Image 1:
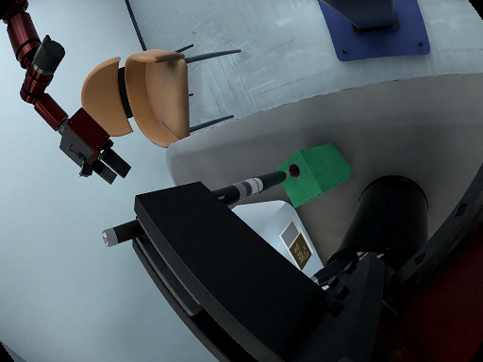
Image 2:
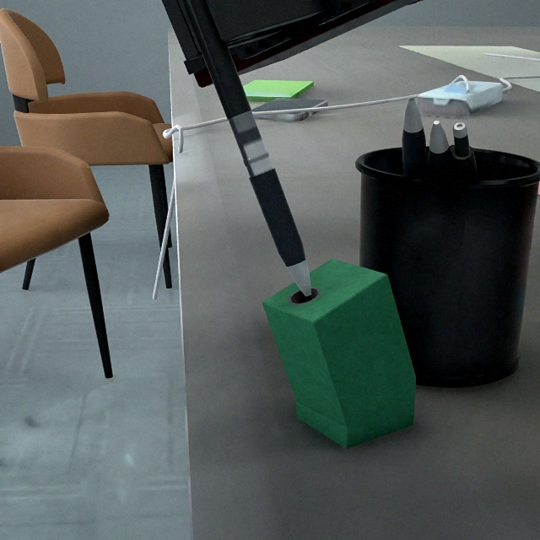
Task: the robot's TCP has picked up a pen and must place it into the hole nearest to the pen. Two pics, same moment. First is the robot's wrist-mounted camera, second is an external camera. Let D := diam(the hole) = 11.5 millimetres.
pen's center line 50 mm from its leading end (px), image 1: x=258, y=184
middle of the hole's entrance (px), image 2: x=304, y=295
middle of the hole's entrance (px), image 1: x=294, y=170

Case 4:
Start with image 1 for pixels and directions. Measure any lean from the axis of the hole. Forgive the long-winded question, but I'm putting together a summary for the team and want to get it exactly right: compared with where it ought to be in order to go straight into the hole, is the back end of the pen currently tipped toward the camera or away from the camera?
Toward
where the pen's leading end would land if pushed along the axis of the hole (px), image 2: x=309, y=299
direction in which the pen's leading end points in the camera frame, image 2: [0.36, 0.92, 0.13]
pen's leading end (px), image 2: x=308, y=295
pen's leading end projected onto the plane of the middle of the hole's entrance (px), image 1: x=290, y=172
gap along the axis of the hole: 2 mm

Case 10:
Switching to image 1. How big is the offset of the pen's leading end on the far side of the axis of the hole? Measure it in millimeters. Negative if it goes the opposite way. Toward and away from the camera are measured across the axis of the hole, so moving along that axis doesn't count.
5
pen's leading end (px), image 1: x=288, y=173
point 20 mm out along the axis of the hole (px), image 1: x=278, y=175
